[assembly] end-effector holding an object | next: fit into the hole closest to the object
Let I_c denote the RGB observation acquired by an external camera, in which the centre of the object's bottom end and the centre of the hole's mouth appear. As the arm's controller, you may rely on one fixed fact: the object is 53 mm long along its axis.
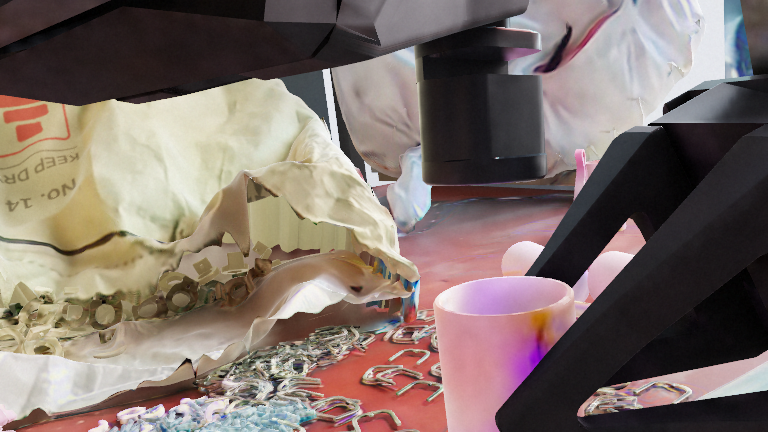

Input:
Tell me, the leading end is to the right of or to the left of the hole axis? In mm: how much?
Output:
1.3 mm left
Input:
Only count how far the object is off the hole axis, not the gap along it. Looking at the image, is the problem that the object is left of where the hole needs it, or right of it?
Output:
It's left of it.
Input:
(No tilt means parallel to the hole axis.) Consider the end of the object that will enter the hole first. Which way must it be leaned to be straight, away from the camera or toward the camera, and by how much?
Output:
Away from the camera, 4°
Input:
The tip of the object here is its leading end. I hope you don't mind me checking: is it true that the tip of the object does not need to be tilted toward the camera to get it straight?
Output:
Yes
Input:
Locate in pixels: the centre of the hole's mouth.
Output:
(502, 294)
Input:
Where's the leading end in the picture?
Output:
(484, 181)
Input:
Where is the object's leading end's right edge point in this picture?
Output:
(547, 177)
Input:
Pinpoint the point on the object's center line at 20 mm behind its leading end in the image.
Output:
(479, 89)
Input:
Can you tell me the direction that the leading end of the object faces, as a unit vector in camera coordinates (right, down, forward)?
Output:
[0.07, 0.99, 0.10]
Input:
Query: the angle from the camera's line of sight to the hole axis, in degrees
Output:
74
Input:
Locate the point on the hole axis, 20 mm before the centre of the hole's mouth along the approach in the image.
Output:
(493, 206)
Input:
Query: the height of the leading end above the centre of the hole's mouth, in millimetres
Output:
25.7
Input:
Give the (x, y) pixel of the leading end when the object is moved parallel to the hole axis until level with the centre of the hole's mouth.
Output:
(495, 292)
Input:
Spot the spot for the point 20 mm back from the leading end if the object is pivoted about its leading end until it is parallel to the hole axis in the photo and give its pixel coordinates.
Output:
(474, 89)
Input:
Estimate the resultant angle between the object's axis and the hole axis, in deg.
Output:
4
